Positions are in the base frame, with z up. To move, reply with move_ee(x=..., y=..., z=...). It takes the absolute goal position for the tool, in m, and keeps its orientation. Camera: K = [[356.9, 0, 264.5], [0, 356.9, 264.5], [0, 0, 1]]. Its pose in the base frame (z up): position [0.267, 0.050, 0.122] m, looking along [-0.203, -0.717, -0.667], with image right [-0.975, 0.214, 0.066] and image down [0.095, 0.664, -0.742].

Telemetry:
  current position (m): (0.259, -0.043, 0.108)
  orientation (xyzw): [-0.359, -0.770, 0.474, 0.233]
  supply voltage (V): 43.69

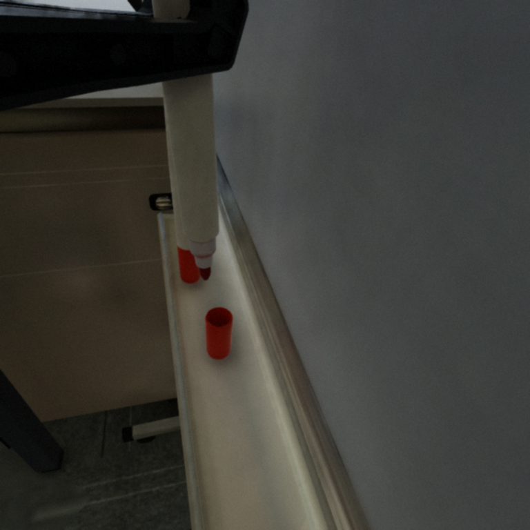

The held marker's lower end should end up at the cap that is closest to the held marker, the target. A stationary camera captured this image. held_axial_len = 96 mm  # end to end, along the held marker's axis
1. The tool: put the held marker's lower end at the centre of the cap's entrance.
move_ee(x=0.255, y=-0.045, z=0.085)
